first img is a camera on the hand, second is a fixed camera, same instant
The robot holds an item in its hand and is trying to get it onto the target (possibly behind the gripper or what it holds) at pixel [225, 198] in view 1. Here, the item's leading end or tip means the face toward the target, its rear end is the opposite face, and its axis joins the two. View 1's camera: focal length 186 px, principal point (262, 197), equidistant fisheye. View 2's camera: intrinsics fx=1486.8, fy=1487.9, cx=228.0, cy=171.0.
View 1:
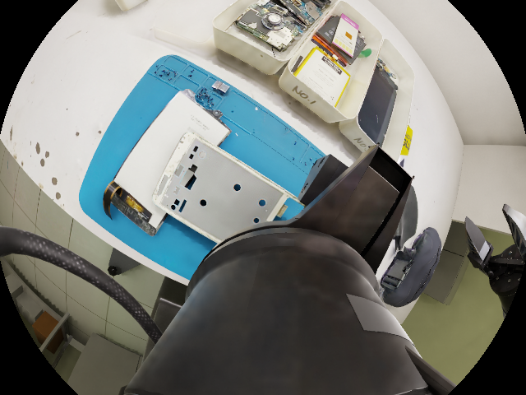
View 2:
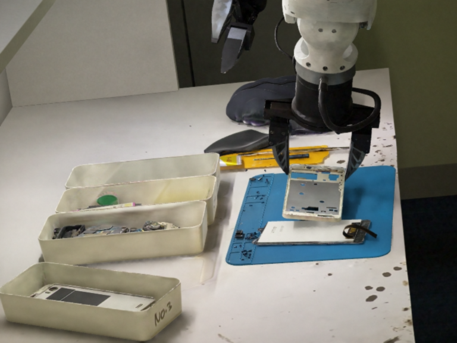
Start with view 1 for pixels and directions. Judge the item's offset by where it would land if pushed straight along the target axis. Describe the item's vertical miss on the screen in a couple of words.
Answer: Too far down
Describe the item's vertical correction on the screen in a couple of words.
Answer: Move it up
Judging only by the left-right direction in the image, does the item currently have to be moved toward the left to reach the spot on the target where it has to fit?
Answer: Yes
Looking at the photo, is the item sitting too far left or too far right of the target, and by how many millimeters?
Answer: Too far right, 8.2 mm
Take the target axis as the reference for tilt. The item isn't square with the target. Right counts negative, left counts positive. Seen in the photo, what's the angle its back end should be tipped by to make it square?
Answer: -9°
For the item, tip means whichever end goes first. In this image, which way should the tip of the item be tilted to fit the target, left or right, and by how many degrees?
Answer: Left, 9 degrees
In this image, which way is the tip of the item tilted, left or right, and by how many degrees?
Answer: Right, 9 degrees
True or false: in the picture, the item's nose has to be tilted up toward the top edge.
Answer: False
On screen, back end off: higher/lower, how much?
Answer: Lower, 5°
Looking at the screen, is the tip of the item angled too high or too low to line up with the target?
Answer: Too high
